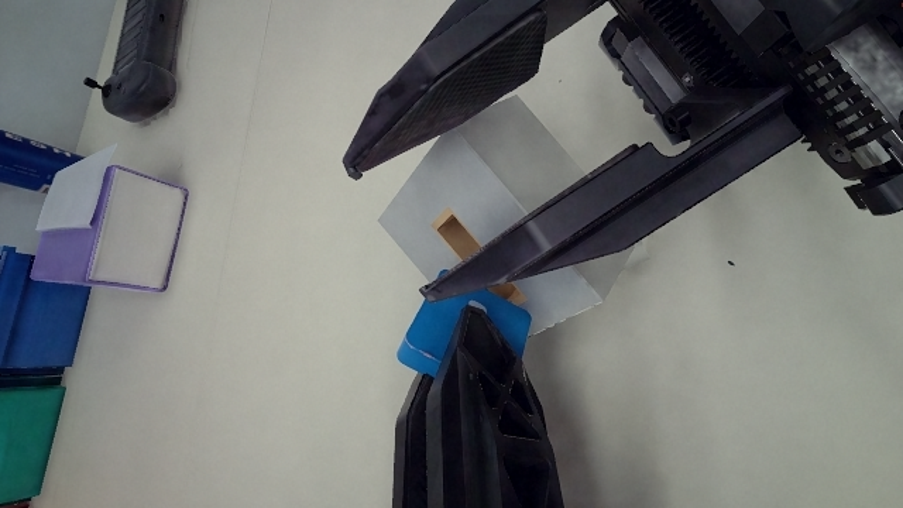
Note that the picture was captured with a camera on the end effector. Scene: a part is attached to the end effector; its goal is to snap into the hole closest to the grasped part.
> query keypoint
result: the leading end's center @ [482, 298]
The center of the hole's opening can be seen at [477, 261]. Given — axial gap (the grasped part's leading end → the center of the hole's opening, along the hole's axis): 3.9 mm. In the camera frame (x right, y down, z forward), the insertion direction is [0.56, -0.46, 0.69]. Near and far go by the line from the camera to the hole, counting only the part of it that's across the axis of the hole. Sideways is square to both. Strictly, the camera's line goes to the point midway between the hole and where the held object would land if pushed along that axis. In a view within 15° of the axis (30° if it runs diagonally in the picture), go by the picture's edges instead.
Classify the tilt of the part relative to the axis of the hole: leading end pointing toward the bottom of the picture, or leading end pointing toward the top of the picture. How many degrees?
up, 15°
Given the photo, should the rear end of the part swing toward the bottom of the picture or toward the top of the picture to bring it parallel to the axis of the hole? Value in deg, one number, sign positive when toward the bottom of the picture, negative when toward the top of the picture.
-15
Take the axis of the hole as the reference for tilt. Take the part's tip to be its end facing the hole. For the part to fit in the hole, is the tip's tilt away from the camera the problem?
Yes
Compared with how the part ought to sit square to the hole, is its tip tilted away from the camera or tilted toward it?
Away from the camera
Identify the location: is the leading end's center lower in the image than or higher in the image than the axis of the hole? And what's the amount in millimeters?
lower, 9.7 mm
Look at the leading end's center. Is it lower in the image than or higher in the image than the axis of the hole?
lower
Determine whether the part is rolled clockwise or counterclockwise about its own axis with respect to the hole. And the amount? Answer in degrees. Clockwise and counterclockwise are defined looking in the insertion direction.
counterclockwise, 16°
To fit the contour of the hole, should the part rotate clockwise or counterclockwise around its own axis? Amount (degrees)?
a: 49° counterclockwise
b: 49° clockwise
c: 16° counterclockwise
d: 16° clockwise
d
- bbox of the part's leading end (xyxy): [434, 266, 532, 329]
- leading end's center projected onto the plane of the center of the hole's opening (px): [488, 292]
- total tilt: 16°
